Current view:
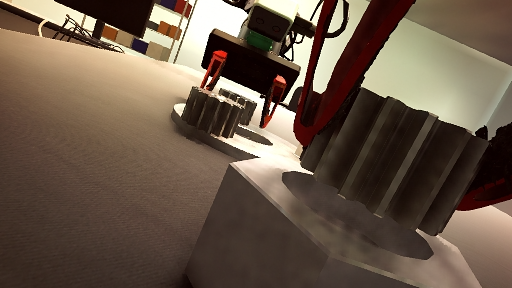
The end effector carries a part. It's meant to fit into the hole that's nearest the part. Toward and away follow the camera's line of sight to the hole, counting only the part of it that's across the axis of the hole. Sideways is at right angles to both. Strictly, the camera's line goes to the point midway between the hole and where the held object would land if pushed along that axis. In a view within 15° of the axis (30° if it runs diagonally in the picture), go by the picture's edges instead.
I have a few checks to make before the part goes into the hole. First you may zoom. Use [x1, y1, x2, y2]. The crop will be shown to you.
[230, 18, 500, 288]
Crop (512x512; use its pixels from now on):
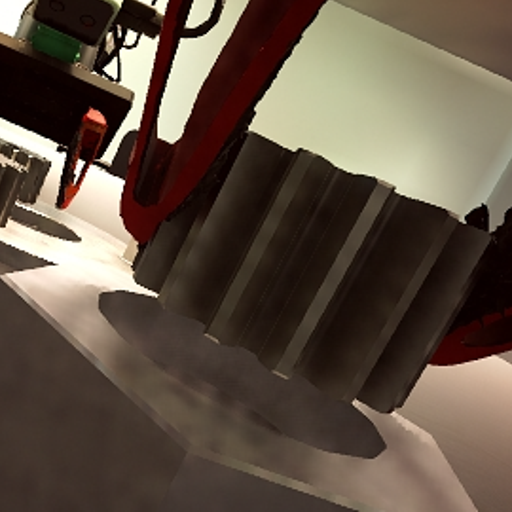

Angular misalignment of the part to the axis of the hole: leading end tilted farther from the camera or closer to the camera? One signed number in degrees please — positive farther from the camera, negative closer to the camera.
-1

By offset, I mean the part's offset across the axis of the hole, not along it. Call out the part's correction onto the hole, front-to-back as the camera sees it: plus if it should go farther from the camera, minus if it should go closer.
-4.1 mm

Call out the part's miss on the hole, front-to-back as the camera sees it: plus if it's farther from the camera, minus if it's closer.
+4.1 mm
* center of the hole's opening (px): (232, 359)
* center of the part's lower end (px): (255, 330)
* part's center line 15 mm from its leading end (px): (302, 242)
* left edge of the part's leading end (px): (133, 267)
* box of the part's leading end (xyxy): [130, 267, 397, 415]
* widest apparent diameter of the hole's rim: 324 px
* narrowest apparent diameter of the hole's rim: 74 px
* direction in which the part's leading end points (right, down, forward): [-0.40, 0.90, 0.18]
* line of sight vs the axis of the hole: 76 deg
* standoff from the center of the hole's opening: 4.7 mm
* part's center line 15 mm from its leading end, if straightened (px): (301, 242)
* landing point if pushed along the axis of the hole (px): (241, 357)
